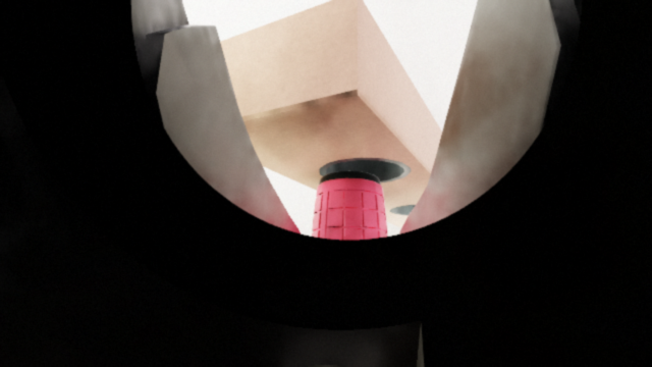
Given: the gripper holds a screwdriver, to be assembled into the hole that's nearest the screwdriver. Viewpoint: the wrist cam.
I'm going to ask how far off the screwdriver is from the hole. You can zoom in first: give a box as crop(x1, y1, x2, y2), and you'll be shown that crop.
crop(250, 100, 450, 300)
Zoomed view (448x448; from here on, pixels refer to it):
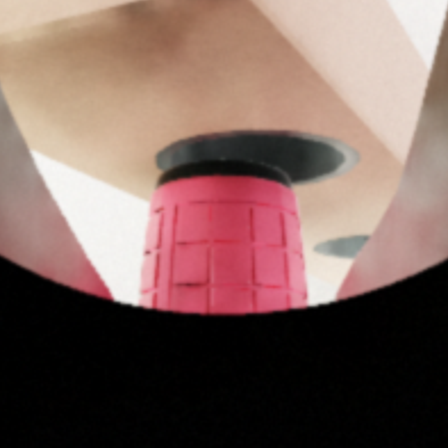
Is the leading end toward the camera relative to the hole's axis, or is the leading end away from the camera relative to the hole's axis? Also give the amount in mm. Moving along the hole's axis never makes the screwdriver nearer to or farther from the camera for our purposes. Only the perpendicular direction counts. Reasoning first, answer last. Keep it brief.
Leading end at (223, 170), hole at (256, 162)
Gap along the axis ≈ 0.2 mm
Pushed straight in, it lands at (223, 169)
Its miss has a component of 6.5 px away from the camera
Scale that way ≈ 2.18 px/mm
Offset = 6.5 / 2.18 = 3.0 mm
Answer: away, 3.0 mm
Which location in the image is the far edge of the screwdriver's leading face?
(224, 189)
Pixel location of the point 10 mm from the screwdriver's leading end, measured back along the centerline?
(223, 245)
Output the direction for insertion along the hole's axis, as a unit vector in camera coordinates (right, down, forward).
[0.02, -0.97, 0.26]
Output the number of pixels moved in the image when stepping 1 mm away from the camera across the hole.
2.2
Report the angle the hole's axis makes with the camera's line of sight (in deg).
73°
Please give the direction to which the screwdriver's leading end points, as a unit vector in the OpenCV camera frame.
[0.02, -0.96, 0.28]
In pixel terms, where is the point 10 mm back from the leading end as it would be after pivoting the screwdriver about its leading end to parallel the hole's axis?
(223, 245)
